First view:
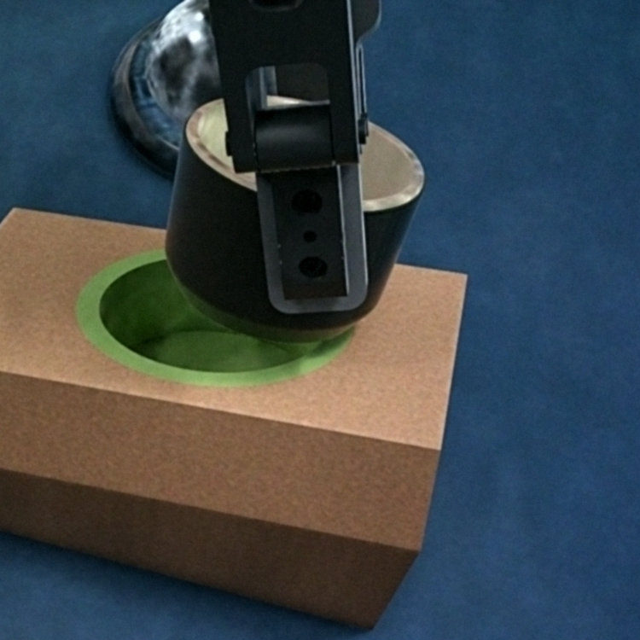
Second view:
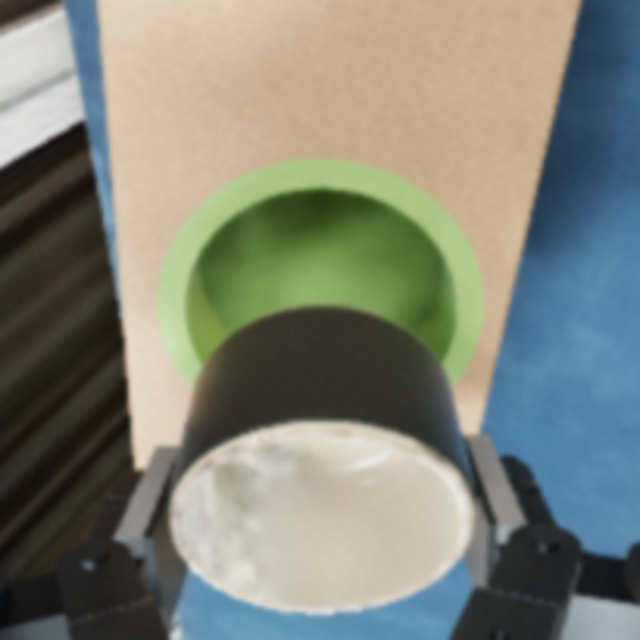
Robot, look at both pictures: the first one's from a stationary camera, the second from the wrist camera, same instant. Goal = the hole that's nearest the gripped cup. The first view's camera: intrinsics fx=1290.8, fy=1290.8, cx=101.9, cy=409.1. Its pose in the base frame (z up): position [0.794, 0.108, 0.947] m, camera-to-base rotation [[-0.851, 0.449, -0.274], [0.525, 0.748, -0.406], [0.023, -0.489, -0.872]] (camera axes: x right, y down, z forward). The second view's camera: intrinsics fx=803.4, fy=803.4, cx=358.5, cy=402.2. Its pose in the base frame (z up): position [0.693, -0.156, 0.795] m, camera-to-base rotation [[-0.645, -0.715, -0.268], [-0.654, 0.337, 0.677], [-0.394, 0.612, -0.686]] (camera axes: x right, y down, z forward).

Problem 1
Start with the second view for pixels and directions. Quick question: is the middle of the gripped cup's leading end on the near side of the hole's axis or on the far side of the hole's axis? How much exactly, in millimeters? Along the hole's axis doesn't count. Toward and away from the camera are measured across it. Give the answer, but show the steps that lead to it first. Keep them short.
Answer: The second view: leading end at (323, 384), hole at (322, 319)
The first view: leading end at (265, 292), hole at (214, 309)
Let g be the gap along the axis, d the offset away from the second view's camera, and s the offset to the right in the second view
s ≈ 0.2 mm
In the second view it looks 14.7 mm out along the axis: 0.49 g + 0.87 d = 14.7
In the first view it looks 5.3 mm out along the axis: 0.87 g - 0.06 d + 0.5 s = 5.3
Solving: g = 6.9 mm, d = 13.0 mm
So: 13.0 mm to the far side
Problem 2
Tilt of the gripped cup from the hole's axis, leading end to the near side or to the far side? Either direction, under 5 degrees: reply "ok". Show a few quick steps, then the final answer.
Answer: If it were straight, the gripped cup would be seen about 34° from end-on
It's seen about 43° from end-on
Its tail end leans 43 - 34 = 9° to the far side, so its leading end points to the near side
So: Near side
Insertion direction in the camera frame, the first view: [-0.01, 0.82, 0.57]
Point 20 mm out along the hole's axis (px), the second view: (322, 368)
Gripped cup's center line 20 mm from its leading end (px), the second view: (323, 449)
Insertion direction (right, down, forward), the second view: [-0.04, -0.58, 0.81]
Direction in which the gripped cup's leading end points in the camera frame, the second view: [-0.03, -0.70, 0.71]
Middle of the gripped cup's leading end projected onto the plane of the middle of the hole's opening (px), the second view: (323, 367)
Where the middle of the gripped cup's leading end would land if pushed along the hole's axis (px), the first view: (263, 315)
